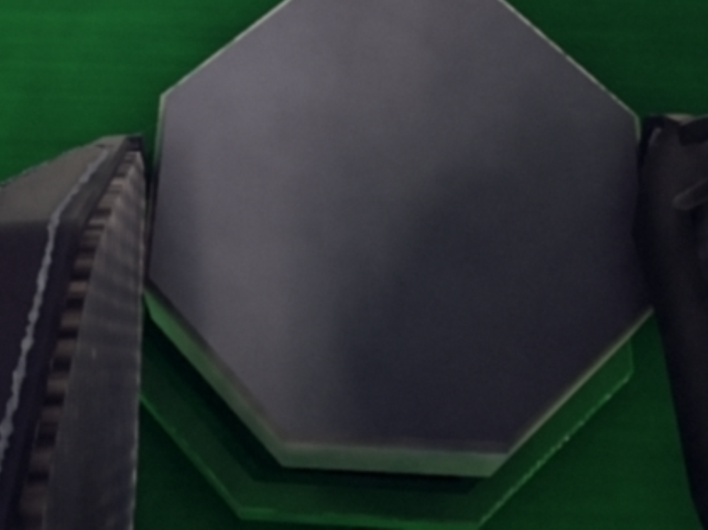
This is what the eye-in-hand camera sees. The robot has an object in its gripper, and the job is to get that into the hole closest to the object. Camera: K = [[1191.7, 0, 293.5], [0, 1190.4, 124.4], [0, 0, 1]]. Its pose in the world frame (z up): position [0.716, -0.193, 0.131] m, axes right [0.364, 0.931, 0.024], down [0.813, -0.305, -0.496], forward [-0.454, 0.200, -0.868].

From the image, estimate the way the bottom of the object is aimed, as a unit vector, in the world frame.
[-0.05, 0.04, -1.00]

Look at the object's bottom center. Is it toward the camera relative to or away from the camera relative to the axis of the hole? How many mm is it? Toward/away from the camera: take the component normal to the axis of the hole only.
toward, 2.3 mm

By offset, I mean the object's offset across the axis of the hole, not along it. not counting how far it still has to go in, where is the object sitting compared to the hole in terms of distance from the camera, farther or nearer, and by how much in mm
nearer, 2.3 mm

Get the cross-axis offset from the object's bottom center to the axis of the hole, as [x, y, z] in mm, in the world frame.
[-3.0, -0.4, 0.0]

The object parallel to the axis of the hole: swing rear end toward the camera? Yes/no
no

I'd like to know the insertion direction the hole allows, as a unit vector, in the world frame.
[0.00, 0.00, -1.00]

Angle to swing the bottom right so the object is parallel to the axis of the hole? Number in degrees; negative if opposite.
0
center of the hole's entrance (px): [365, 252]
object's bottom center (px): [388, 241]
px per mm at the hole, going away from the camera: 8.8
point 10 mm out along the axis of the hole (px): [373, 211]
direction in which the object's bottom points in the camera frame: [0.00, 0.44, 0.90]
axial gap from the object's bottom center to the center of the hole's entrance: 8.8 mm
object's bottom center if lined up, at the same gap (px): [372, 216]
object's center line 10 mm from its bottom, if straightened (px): [398, 195]
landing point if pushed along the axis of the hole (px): [380, 276]
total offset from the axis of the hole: 3.1 mm
